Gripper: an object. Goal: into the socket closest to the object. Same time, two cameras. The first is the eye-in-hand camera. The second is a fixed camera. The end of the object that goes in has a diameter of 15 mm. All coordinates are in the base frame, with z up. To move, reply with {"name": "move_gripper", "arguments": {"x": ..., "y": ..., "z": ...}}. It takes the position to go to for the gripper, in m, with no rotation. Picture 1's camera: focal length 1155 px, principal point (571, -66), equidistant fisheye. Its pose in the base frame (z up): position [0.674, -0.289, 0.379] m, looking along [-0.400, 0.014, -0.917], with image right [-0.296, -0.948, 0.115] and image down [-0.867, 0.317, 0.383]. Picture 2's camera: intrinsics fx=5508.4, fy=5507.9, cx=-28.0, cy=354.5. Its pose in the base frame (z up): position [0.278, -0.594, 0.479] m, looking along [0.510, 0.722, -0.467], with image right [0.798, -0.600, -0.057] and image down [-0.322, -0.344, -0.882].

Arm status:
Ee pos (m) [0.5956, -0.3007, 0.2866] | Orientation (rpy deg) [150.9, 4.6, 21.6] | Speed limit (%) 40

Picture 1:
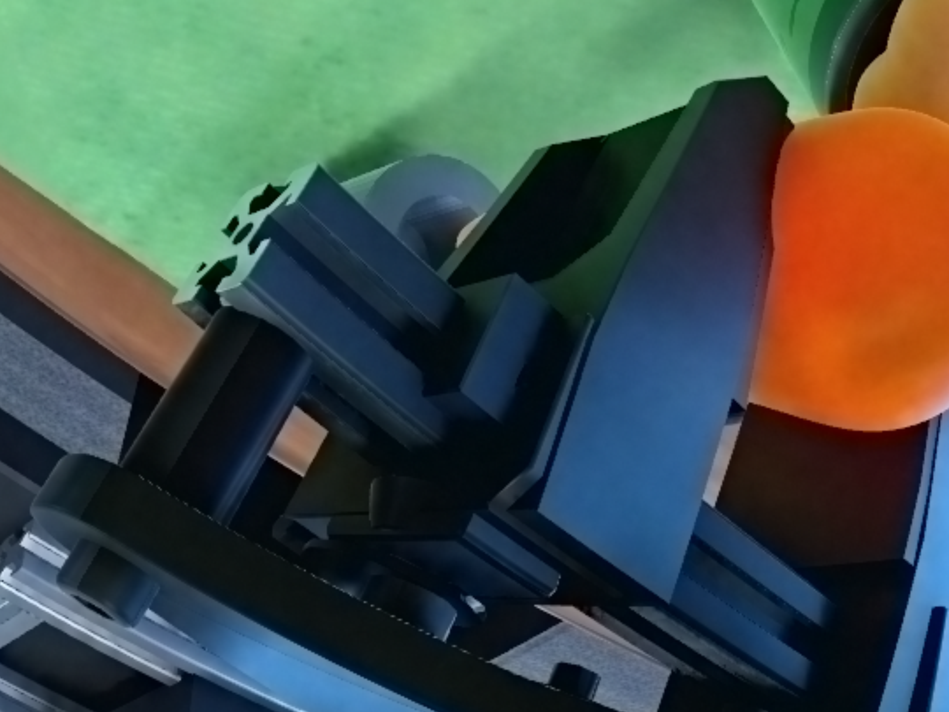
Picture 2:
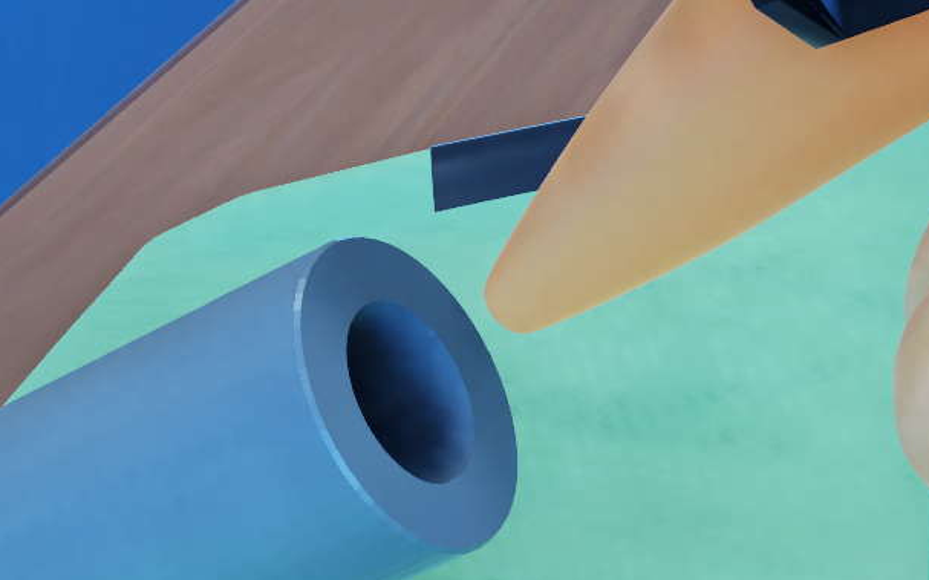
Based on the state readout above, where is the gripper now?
[0.5956, -0.3007, 0.2866]
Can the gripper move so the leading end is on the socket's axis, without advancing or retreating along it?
{"name": "move_gripper", "arguments": {"x": 0.5942, "y": -0.3030, "z": 0.2846}}
